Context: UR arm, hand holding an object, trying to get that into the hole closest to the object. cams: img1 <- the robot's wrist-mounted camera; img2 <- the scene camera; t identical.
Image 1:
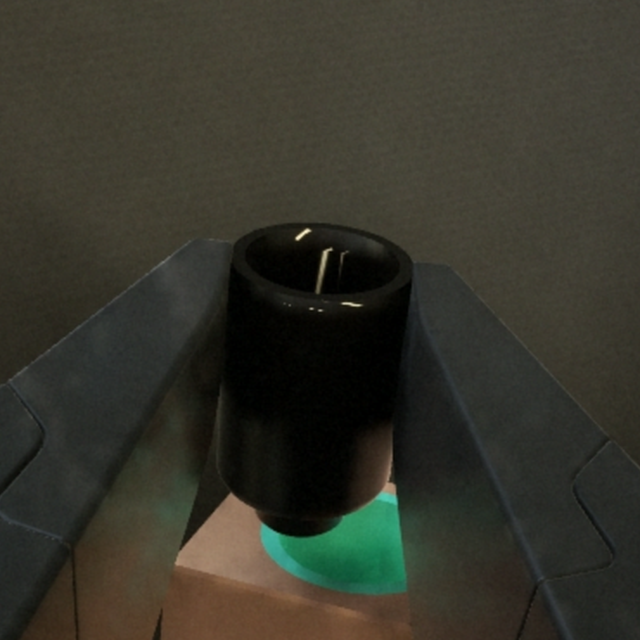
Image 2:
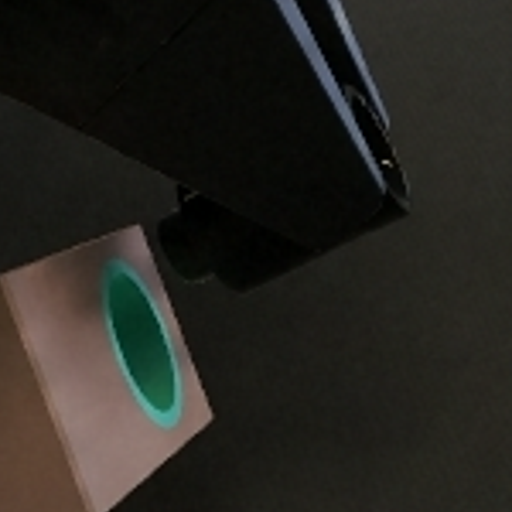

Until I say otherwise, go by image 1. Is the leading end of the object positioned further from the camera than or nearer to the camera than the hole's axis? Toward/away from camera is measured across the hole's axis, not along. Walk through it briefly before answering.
Image 1: leading end at (299, 512), hole at (360, 537)
Image 2: leading end at (175, 252), hole at (142, 342)
Let g be the gap along the axis, d the offset away from image 1's camera, and s the offset to the right in image 1
s ≈ -6.8 mm
In image 1 it looks 1.8 mm out along the axis: 0.86 g + 0.51 d + 0.01 s = 1.8
In image 2 it looks -9.3 mm across the axis (down is positive): 0.95 d + 0.31 s = -9.3
Solving: g = 6.7 mm, d = -7.6 mm
Answer: nearer
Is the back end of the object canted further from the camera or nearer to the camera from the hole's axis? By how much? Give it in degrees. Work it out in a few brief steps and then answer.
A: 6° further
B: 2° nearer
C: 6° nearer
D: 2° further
If it were straight, the object would be seen about 60° from end-on
It's seen about 54° from end-on
Its back end leans 60 - 54 = 6° nearer to the camera, so its leading end points further from the camera
Answer: C
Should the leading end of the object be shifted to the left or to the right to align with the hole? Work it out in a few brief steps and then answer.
Leading end at (299, 512), hole at (360, 537)
Gap along the axis ≈ 6.7 mm
Pushed straight in, it lands at (293, 567)
Its miss has a component of 62.5 px to the left
Scale that way ≈ 9.13 px/mm
Offset = 62.5 / 9.13 = 6.8 mm
Answer: right
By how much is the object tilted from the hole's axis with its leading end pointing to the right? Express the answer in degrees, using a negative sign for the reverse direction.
0
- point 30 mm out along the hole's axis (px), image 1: (391, 288)
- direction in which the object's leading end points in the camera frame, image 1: [-0.12, 0.90, 0.42]
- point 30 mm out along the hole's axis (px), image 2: (364, 261)
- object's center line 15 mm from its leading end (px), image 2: (277, 200)
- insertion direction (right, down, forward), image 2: [-0.91, 0.34, 0.24]
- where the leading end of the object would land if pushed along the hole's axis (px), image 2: (127, 270)
